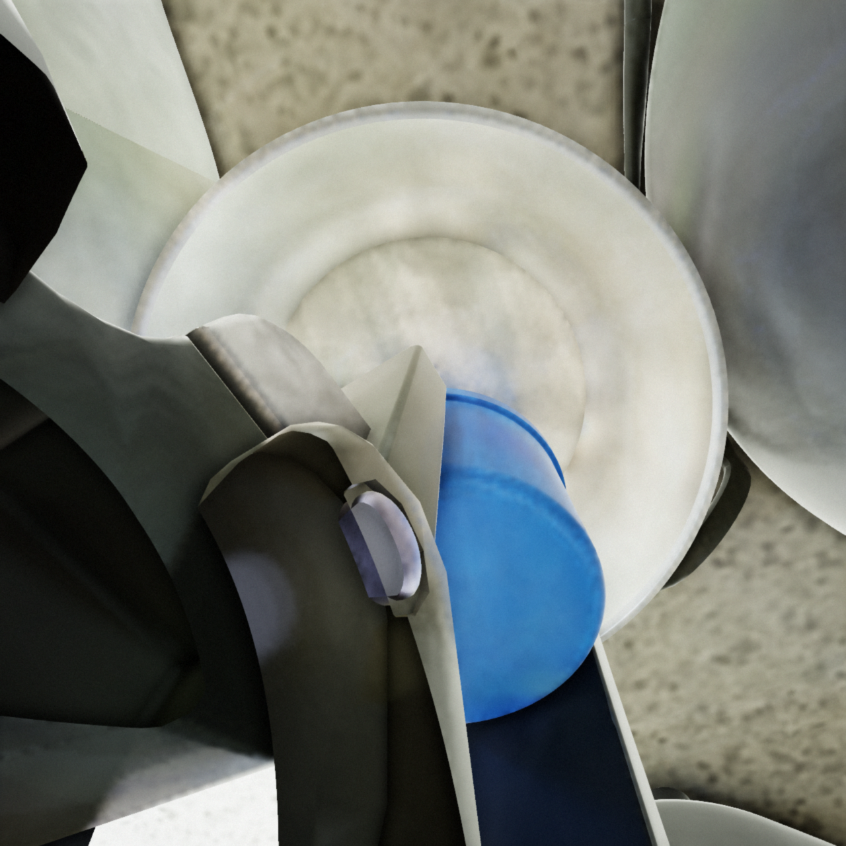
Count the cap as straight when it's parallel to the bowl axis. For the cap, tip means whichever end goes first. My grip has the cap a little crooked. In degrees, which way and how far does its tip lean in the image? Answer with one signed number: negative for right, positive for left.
4°
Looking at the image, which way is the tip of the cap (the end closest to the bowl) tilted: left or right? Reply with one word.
left
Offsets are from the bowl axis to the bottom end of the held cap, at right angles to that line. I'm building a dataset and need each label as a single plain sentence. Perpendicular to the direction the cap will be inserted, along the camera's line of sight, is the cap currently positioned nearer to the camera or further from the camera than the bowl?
It is positioned further from the camera.
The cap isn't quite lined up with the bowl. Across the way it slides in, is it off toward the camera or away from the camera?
away
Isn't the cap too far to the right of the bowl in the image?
Yes
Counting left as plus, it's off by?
-6 mm
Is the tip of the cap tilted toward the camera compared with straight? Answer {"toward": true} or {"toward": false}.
{"toward": true}
